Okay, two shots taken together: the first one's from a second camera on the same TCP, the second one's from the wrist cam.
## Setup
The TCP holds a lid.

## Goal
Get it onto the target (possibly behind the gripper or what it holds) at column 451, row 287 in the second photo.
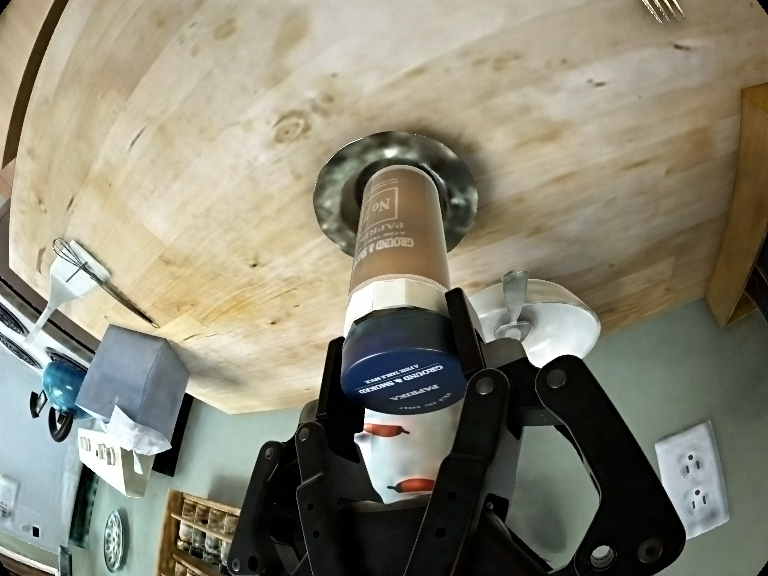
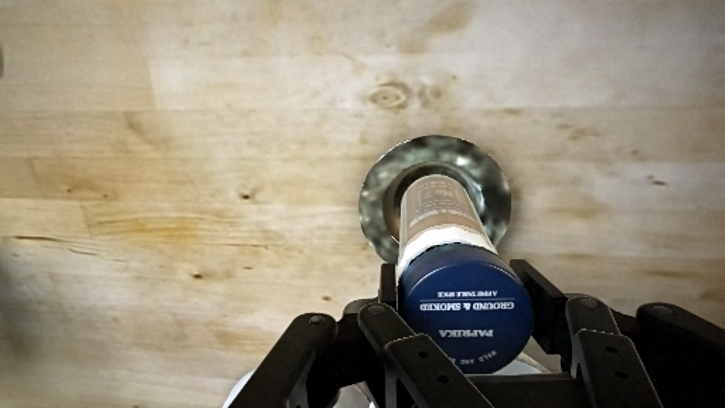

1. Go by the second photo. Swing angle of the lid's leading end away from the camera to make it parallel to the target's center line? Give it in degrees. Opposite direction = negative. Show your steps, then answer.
Leading end at (457, 301)
10 mm back along its center line: (462, 314)
If it were straight, that would be at (460, 316)
The difference has a component of 1.2 px closer to the camera
At about 2.19 px/mm, that's 1.2 / 2.19 = 0.5 mm
Its rear end leans asin(0.5 / 10) = 3° that way, so its leading end points farther from the camera
So: -3
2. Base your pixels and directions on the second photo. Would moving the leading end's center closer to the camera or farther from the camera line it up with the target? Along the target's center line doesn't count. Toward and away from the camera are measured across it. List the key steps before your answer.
The second photo: leading end at (457, 301), target at (451, 287)
The first photo: leading end at (407, 353), target at (400, 338)
Let g be the gap along the axis, d the offset away from the second photo's camera, and s the offset to the right in the second photo
s ≈ 0.9 mm
In the second photo it looks 6.0 mm out along the axis: 0.54 g + 0.84 d = 6.0
In the first photo it looks 6.0 mm out along the axis: 0.85 g + 0.38 d - 0.37 s = 6.0
Solving: g = 6.0 mm, d = 3.3 mm
So: Closer
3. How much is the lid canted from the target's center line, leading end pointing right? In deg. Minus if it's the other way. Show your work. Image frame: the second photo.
Leading end at (457, 301)
10 mm back along its center line: (462, 314)
If it were straight, that would be at (460, 316)
The difference has a component of 2.3 px right
At about 2.62 px/mm, that's 2.3 / 2.62 = 0.9 mm
Its rear end leans asin(0.9 / 10) = 5° that way, so its leading end points left
So: -5
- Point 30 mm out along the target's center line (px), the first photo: (399, 409)
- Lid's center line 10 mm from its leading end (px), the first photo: (408, 374)
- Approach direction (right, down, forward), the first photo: [0.04, -0.76, 0.65]
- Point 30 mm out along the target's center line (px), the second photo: (461, 333)
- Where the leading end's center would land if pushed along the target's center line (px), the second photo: (455, 293)
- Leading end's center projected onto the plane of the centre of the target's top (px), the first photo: (407, 341)
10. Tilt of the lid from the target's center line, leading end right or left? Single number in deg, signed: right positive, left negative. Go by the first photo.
-1
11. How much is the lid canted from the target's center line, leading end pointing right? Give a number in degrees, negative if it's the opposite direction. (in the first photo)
-1
